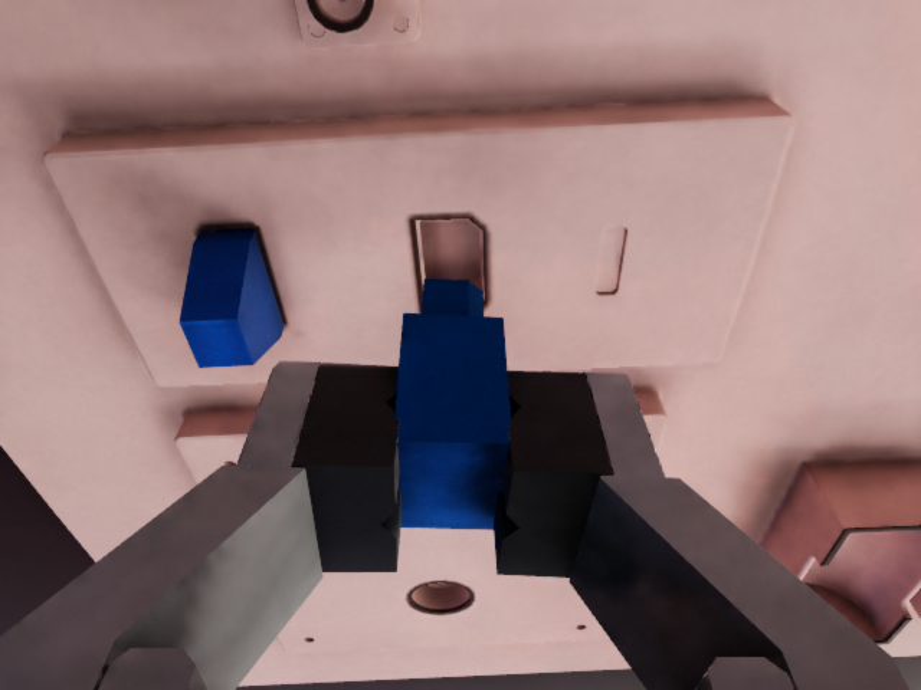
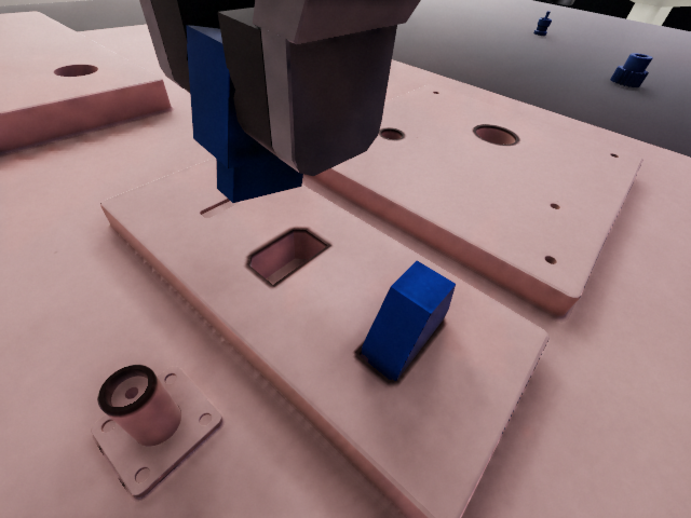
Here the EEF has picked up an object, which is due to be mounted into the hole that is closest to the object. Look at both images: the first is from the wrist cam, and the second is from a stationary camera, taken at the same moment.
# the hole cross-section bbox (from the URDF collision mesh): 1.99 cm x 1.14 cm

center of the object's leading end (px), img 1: (452, 322)
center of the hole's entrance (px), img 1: (452, 269)
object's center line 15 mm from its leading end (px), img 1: (450, 412)
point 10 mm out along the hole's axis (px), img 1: (453, 302)
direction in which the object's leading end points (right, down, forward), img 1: [0.01, -0.77, 0.64]
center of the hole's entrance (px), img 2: (287, 252)
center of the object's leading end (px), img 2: (258, 185)
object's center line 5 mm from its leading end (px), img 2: (260, 162)
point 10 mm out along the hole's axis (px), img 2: (285, 223)
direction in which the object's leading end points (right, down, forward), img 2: [-0.22, 0.76, 0.61]
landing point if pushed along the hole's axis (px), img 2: (268, 265)
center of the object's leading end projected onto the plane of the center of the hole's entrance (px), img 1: (449, 236)

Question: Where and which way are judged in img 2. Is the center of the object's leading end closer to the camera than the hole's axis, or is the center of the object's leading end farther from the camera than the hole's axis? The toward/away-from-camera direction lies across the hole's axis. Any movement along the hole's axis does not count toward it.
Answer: closer

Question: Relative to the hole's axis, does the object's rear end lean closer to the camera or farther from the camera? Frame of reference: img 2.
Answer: farther

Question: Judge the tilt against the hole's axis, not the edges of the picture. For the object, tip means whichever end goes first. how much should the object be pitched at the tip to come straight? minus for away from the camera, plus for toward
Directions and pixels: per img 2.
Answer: -5°

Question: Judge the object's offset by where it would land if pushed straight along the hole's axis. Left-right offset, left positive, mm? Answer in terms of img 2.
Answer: 5.2 mm

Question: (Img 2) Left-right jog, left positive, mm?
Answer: -5.2 mm

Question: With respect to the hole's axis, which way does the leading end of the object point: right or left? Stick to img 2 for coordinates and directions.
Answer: left

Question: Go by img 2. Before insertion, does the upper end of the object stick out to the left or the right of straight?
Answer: right
